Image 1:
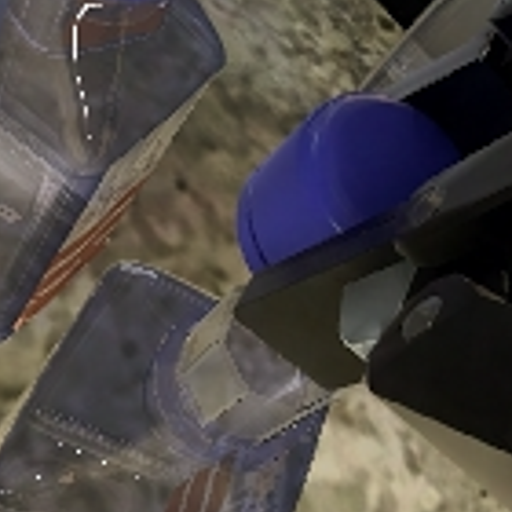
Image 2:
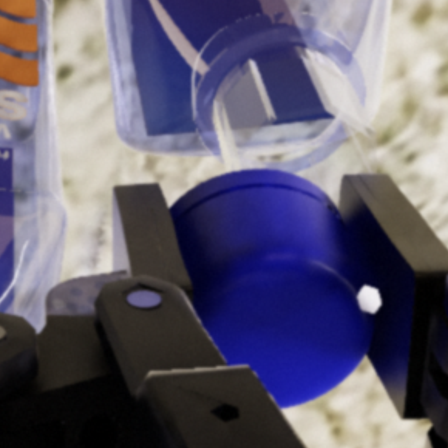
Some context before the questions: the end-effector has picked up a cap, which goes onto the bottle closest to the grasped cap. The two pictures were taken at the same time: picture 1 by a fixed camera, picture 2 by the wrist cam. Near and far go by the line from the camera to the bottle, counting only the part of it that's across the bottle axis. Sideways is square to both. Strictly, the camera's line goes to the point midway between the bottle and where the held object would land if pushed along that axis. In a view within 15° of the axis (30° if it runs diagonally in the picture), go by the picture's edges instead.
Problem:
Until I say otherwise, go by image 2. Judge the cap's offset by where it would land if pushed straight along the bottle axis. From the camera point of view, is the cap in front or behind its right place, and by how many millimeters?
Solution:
Behind, 1.2 mm

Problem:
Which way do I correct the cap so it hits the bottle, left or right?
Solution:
right

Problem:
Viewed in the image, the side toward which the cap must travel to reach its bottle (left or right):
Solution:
Right

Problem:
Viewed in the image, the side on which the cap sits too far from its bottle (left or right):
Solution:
Left

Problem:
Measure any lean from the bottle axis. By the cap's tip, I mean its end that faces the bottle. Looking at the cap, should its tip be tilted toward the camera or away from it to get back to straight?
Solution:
toward
